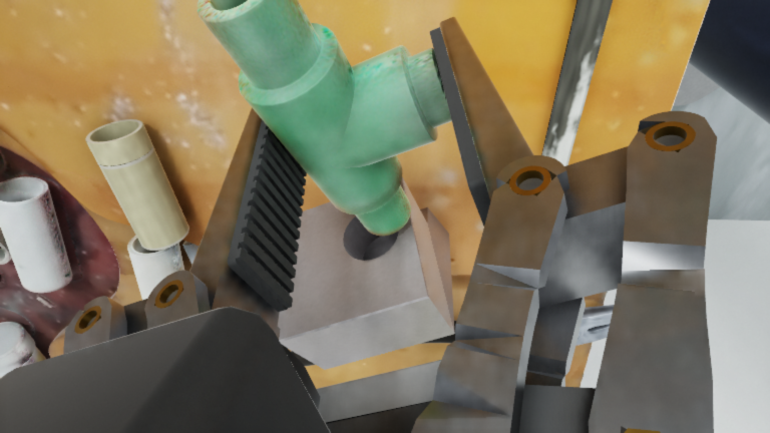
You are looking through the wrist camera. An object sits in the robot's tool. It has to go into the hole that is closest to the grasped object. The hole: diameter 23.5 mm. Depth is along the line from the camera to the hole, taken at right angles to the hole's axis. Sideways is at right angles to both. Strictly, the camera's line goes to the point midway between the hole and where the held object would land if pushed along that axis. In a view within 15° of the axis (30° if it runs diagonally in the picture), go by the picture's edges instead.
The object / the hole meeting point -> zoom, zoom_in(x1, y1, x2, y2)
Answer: zoom_in(260, 90, 500, 330)
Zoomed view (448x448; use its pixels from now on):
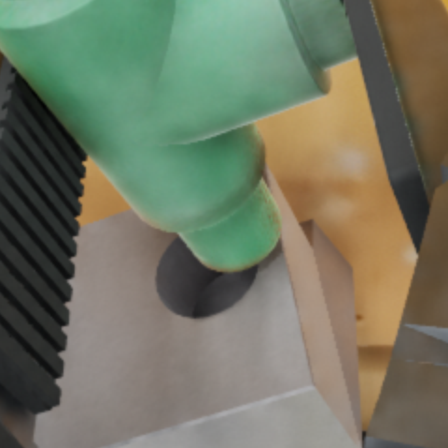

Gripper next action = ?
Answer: Swing the object's tail end 4 degrees to the far side, pivoting on its leading end. Move the object 1.0 cm left. Then guide it straight in.

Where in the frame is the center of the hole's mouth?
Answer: [206, 268]

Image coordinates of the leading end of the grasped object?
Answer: [236, 230]

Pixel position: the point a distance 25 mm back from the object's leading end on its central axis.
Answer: [192, 166]

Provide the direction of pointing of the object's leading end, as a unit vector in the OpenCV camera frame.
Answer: [0.32, 0.46, 0.83]

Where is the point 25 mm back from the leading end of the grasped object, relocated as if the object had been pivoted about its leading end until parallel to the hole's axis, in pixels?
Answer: [190, 159]

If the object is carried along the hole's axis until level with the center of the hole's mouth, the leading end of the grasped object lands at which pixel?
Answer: [244, 243]
